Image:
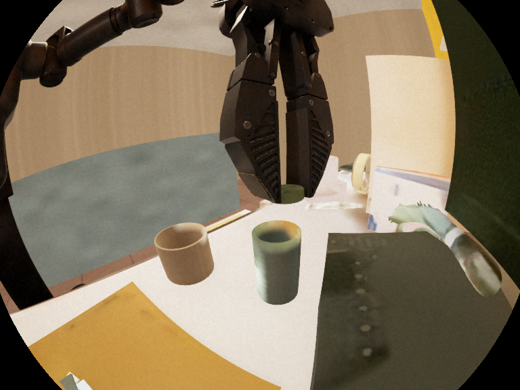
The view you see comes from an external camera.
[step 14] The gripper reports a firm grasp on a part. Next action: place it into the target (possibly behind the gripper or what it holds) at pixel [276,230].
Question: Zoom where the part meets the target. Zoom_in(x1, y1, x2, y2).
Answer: zoom_in(220, 160, 340, 280)
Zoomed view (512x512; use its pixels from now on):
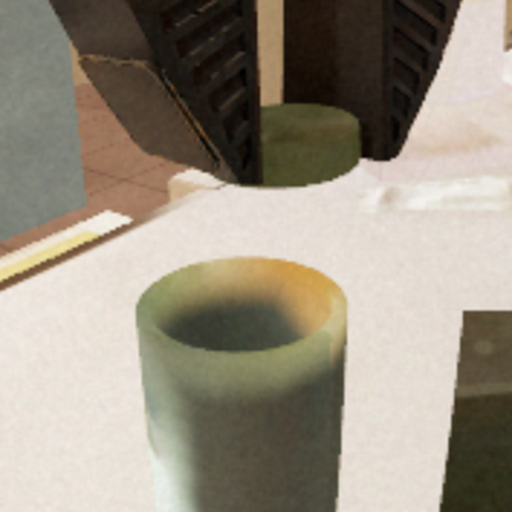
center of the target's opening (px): (241, 302)
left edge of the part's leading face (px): (206, 167)
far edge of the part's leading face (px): (280, 140)
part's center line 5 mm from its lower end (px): (281, 134)
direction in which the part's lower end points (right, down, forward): [0.10, 0.95, 0.29]
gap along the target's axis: 25.7 mm
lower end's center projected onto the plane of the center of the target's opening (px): (285, 296)
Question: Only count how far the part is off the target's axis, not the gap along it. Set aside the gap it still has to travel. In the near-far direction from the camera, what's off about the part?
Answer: It's too far from the camera.
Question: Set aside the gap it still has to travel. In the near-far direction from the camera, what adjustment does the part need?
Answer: Move it nearer the camera.
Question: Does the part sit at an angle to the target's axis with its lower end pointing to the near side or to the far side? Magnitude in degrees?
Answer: near side, 1.2°
